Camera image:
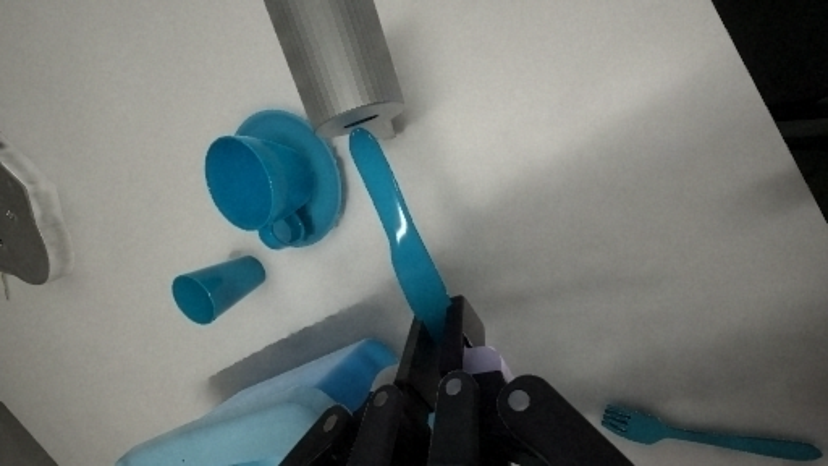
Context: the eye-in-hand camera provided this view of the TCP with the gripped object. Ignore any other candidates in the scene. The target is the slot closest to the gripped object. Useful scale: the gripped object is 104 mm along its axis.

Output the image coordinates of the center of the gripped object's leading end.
(355, 129)
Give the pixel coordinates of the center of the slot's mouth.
(361, 121)
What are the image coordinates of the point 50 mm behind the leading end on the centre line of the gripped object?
(408, 247)
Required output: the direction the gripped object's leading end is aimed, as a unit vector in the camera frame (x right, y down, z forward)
[-0.40, -0.91, -0.11]
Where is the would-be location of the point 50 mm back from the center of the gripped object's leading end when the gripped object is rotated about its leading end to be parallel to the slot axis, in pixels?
(397, 249)
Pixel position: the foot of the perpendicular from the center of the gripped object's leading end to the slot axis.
(362, 126)
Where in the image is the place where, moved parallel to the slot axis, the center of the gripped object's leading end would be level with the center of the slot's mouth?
(353, 123)
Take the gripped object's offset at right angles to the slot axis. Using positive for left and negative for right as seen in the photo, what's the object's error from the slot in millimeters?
+2.9 mm
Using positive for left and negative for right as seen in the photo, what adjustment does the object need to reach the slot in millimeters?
-2.9 mm
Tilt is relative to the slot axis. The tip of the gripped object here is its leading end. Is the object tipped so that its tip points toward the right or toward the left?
Its tip points toward the left.
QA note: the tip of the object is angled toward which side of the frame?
Left
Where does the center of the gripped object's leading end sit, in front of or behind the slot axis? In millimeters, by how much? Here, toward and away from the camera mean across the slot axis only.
Unclear from this view: probably between 2.0 mm in front and 9.0 mm behind. I'd look again from closer, or from another side.
